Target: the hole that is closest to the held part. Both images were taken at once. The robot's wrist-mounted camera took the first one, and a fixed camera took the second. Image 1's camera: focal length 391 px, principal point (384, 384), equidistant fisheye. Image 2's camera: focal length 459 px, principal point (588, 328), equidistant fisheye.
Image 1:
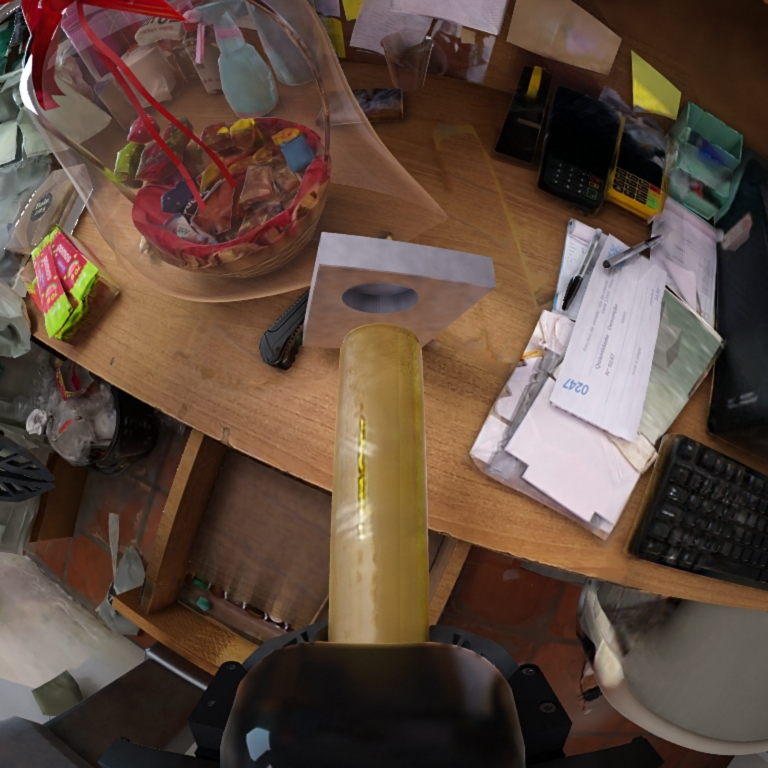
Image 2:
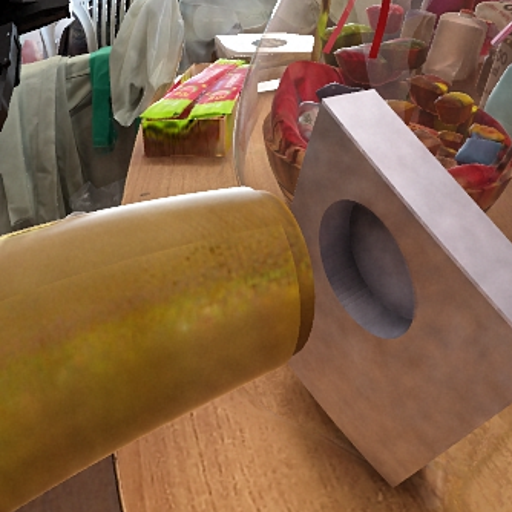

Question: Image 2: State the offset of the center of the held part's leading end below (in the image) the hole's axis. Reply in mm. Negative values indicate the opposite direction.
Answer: -11.7

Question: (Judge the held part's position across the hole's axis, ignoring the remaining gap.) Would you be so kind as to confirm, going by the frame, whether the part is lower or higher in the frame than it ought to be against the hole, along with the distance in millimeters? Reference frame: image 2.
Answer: Higher, 11.7 mm

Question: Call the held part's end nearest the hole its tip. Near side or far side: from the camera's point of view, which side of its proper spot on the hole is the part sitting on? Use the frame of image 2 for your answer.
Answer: Near side

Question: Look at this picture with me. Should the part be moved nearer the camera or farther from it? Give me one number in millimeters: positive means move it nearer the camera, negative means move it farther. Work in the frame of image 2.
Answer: -15.0 mm

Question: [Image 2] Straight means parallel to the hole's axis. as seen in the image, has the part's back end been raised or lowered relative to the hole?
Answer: it's been raised.

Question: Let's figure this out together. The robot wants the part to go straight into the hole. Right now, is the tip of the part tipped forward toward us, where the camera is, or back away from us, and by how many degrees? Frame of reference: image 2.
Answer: Back away from us, 11 degrees.

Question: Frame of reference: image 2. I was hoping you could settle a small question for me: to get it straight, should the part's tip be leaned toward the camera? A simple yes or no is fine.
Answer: Yes
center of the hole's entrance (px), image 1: (380, 299)
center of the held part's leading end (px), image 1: (381, 344)
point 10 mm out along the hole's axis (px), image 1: (380, 314)
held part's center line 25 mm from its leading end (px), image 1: (380, 387)
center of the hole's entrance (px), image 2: (361, 272)
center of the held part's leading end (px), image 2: (265, 276)
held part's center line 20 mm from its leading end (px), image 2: (194, 297)
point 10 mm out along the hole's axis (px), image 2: (337, 286)
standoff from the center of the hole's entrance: 35.1 mm
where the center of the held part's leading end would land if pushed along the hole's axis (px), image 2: (370, 224)
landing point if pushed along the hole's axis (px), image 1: (381, 285)
